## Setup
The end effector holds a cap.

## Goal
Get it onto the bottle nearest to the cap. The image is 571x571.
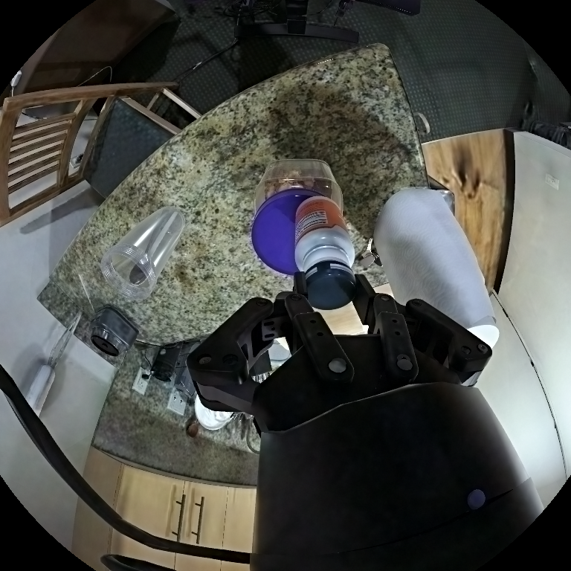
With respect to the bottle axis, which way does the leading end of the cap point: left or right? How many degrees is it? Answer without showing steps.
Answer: left, 1 degree
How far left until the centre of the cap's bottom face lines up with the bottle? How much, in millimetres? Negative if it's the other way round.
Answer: 0.0
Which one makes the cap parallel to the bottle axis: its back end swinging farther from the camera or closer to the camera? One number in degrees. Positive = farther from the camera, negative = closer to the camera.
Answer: -5
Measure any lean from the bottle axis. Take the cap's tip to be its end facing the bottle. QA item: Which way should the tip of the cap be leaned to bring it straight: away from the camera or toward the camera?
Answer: The tip should be leaned 5° away from the camera.
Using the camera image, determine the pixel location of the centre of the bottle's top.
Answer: [327, 276]
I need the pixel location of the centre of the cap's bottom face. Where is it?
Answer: [328, 280]
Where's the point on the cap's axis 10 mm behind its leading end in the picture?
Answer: [329, 290]
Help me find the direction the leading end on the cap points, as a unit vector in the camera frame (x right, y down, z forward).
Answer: [0.02, -0.73, 0.68]
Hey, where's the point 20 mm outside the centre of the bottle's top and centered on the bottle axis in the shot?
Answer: [330, 295]
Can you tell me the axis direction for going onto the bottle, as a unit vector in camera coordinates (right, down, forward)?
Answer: [0.05, -0.68, 0.74]
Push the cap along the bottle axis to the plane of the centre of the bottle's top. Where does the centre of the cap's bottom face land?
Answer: [327, 276]
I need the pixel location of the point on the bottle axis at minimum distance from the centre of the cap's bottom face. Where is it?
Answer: [328, 280]
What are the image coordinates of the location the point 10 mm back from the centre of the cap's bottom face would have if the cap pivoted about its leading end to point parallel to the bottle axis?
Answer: [329, 289]
